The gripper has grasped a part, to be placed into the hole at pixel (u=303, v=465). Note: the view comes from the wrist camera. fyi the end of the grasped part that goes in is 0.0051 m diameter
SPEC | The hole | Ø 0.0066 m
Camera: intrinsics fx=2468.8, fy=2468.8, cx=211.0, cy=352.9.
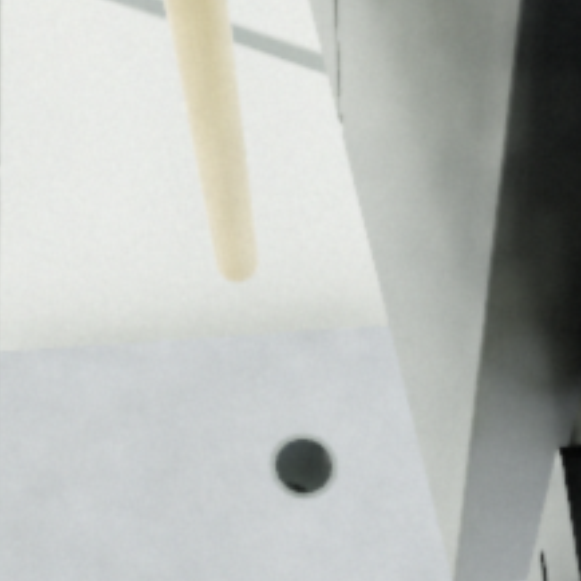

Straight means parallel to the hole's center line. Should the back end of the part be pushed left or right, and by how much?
Right, 6°

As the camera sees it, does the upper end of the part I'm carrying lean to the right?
No

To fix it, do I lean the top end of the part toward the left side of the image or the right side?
Right side

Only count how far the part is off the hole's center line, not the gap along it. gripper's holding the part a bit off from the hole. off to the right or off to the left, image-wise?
to the left

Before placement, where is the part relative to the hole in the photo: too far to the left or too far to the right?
It's too far to the left.

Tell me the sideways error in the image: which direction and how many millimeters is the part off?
Left, 13.6 mm

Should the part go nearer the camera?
Yes

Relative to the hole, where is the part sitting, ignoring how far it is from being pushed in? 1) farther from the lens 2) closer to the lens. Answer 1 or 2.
1

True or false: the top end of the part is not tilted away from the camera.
True

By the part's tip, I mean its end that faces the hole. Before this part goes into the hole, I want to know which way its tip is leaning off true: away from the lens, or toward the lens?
Away from the lens
